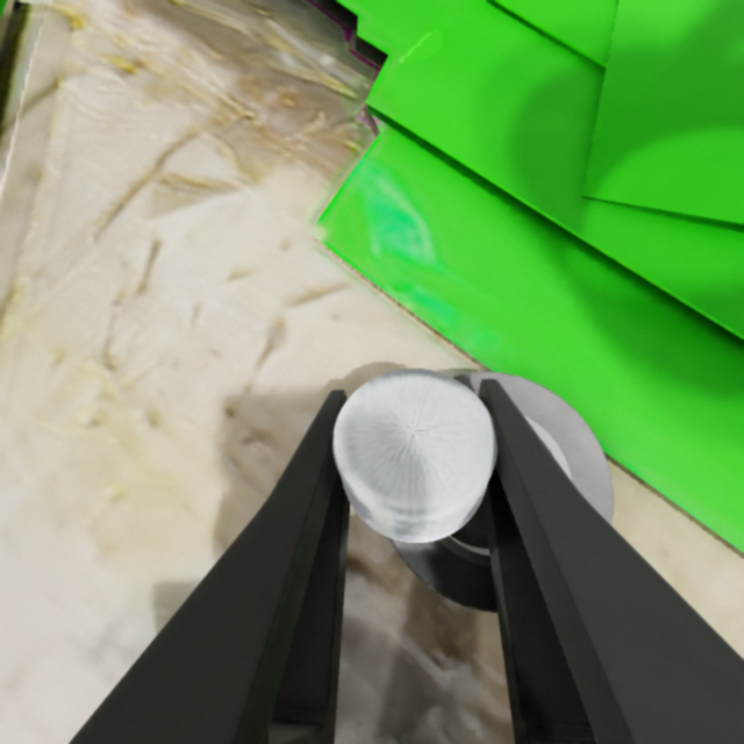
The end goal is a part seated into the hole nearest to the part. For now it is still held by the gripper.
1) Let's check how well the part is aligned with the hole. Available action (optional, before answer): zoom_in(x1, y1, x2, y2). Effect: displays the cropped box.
zoom_in(230, 270, 650, 690)
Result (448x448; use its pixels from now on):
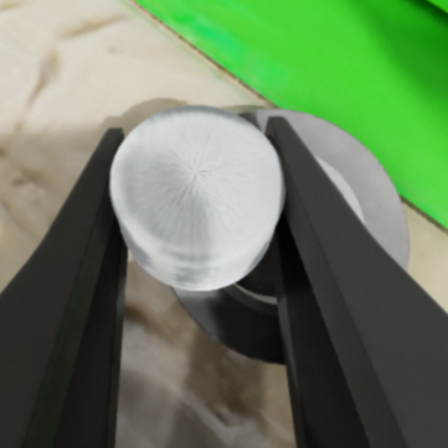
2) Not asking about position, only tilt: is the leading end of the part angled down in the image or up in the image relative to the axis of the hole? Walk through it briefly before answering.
Leading end at [195, 210]
10 mm back along its center line: [195, 190]
If it were straight, that would be at [196, 208]
The difference has a component of 17.9 px up in the image
At about 5.47 px/mm, that's 17.9 / 5.47 = 3.3 mm
Its rear end leans asin(3.3 / 10) = 19° that way, so its leading end points down in the image
Answer: down
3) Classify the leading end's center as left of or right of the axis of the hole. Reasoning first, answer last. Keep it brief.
Leading end at [195, 210], hole at [279, 226]
Gap along the axis ≈ 10.3 mm
Pushed straight in, it lands at [194, 211]
Its miss has a component of 84.4 px left
Scale that way ≈ 4.43 px/mm
Offset = 84.4 / 4.43 = 19.1 mm
Answer: left
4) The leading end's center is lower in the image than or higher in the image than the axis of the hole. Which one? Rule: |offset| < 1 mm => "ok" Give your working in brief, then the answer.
Leading end at [195, 210], hole at [279, 226]
Gap along the axis ≈ 10.3 mm
Pushed straight in, it lands at [194, 211]
Its miss has a component of 15.4 px up in the image
Scale that way ≈ 4.52 px/mm
Offset = 15.4 / 4.52 = 3.4 mm
Answer: higher
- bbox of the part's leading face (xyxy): [120, 144, 273, 290]
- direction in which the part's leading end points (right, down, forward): [0.09, 0.57, 0.82]
